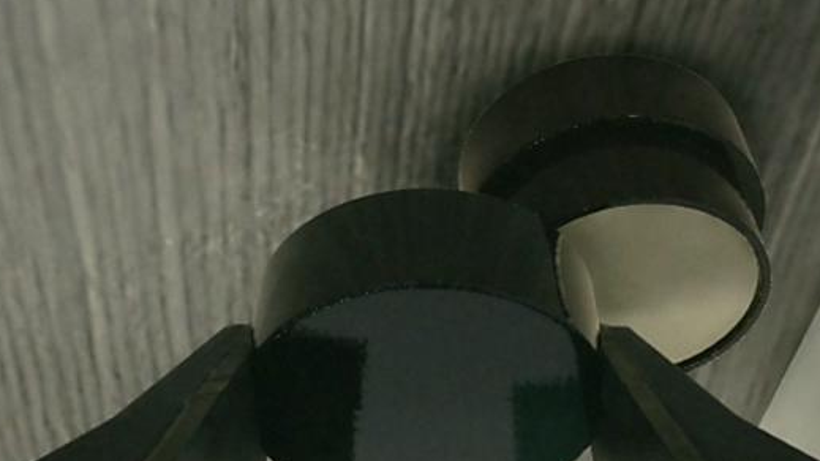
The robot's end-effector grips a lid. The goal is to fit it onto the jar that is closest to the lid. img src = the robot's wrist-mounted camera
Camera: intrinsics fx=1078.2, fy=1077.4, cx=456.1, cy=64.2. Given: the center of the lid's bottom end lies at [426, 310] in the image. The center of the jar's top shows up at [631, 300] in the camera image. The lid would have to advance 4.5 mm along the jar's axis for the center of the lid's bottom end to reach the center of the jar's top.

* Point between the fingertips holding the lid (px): [425, 317]
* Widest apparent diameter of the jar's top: 284 px
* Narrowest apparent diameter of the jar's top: 187 px
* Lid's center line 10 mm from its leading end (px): [426, 371]
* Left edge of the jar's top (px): [490, 318]
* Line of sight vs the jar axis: 50°
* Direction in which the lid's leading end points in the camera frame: [-0.02, -0.59, 0.81]
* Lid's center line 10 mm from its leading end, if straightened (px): [428, 371]
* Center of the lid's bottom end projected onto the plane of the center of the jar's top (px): [425, 285]
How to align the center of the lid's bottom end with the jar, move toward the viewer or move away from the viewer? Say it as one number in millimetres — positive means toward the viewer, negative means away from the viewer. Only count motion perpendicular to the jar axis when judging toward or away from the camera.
-8.7
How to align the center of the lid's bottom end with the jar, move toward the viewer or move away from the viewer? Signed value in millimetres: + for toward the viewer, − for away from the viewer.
-8.7
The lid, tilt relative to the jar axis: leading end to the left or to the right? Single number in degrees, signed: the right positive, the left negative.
2
